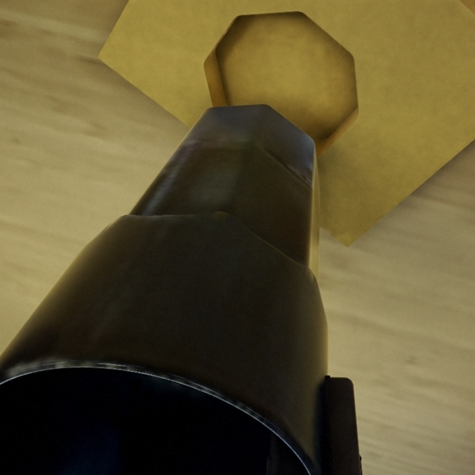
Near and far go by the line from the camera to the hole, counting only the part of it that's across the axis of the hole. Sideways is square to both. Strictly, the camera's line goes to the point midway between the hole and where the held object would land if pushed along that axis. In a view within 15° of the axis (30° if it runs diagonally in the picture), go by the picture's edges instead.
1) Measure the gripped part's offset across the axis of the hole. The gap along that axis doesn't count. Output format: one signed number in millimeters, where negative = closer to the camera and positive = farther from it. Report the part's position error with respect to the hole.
26.2

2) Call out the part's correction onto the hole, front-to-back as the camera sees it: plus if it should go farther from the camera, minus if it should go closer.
-26.2 mm

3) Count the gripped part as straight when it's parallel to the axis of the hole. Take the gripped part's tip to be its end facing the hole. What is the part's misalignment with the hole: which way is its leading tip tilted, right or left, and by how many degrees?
Left, 5 degrees

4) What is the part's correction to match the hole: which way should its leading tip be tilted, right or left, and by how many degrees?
Right, 5 degrees

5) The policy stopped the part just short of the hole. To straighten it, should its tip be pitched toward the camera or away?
Its tip should be pitched toward the camera.
